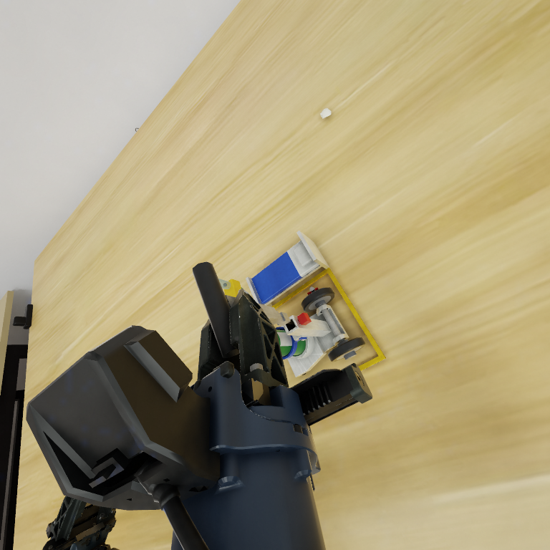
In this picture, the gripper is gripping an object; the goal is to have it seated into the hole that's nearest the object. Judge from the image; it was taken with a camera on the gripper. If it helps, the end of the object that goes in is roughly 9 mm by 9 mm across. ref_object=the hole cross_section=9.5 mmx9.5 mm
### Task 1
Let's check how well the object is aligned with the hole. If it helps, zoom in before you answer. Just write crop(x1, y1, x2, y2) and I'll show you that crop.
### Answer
crop(220, 280, 320, 380)
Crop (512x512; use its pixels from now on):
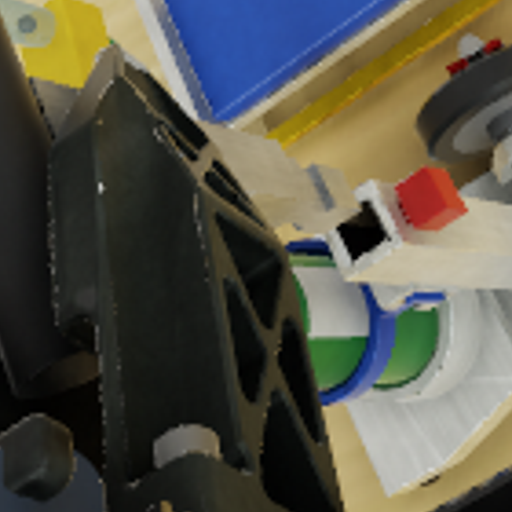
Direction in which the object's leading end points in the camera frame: [0.45, 0.23, 0.86]
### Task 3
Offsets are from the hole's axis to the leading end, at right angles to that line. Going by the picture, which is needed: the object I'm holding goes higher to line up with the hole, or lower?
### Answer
lower
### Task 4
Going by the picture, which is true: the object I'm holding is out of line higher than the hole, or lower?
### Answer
higher
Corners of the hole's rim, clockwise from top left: (327, 220), (365, 194), (388, 239), (348, 265)
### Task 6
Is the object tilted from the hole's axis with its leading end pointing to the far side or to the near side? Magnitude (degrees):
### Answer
Far side, 5°
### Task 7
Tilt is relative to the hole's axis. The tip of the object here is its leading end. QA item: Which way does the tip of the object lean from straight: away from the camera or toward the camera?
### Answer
The tip leans 5° away from the camera.
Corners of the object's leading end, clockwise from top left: (316, 196), (347, 176), (364, 210), (333, 230)
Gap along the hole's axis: 17.3 mm
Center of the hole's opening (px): (357, 229)
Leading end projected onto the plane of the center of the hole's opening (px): (383, 210)
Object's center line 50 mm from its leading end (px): (206, 178)
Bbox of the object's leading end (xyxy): [316, 176, 364, 230]
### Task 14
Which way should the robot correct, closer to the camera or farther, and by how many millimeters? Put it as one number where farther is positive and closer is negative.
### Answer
+5.4 mm
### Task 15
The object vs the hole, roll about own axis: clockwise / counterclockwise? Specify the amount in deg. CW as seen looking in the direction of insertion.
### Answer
0°
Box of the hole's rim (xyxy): [327, 194, 388, 265]
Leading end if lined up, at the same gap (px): (312, 224)
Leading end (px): (340, 203)
